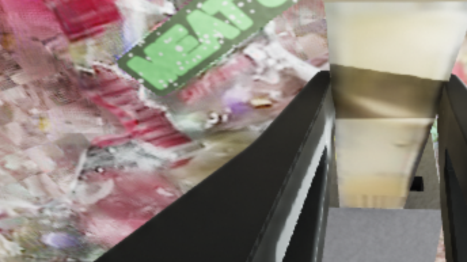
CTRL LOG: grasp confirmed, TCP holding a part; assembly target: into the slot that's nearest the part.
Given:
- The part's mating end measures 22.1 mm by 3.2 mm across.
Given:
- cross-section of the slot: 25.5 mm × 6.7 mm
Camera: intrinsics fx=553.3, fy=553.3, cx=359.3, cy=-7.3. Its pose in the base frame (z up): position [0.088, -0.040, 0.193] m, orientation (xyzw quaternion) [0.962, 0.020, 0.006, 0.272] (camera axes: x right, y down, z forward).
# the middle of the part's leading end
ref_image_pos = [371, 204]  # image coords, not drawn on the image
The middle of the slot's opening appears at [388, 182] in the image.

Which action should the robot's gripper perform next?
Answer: Swing the part's back end 25° farther from the camera, pivoting on its leading end. Shift the part 5.2 mm right and 11.1 mm farther from the camera. Then push it straight in.
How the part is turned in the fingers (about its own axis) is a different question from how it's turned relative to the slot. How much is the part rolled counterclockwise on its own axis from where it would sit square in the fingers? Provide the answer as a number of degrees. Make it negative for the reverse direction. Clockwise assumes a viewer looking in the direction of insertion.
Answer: 1
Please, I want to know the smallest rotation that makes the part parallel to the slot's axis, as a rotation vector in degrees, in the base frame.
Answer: [-25, 0, -2]
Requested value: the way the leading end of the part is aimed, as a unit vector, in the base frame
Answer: [0.03, -0.91, -0.42]
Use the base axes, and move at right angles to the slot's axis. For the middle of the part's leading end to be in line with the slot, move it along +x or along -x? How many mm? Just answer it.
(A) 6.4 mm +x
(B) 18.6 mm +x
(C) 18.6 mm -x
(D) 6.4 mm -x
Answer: A
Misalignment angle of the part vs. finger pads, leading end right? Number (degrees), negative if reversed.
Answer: -2
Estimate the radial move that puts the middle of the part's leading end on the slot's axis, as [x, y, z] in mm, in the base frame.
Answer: [6.4, 0.0, -10.5]
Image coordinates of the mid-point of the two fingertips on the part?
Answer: [386, 95]
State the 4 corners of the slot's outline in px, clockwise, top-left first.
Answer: [353, 174], [422, 176], [424, 191], [353, 189]
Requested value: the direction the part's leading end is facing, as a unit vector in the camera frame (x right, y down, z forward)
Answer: [-0.01, 0.56, 0.83]
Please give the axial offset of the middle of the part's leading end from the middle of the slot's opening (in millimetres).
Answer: 1.7
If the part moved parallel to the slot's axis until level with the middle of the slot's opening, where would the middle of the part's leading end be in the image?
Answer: [371, 207]
